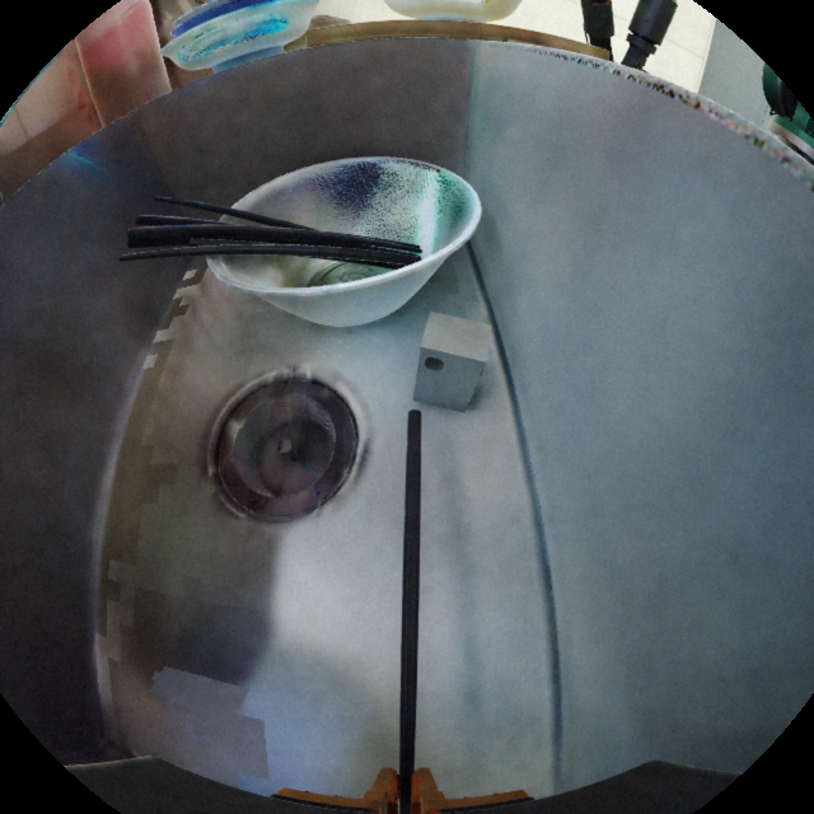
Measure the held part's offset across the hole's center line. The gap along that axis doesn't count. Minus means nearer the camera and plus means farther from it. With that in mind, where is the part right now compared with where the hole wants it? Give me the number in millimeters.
+10.0 mm

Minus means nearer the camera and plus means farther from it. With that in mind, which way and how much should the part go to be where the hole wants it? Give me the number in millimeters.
-10.0 mm

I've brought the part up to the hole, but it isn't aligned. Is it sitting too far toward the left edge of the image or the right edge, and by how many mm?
The left edge, 3.9 mm

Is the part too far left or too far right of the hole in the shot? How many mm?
Left, 3.9 mm

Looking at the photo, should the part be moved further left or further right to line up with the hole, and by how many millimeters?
Further right, 3.9 mm

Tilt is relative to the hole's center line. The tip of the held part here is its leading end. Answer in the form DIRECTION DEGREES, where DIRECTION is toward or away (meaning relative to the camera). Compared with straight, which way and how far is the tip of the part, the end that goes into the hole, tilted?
away 9

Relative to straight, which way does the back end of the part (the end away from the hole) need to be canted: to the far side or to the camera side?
Far side

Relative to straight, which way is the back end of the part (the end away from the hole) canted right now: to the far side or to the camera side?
Camera side

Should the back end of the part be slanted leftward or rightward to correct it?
It should be slanted leftward.

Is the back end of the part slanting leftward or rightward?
It slants rightward.

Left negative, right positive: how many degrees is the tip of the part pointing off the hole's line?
-11°
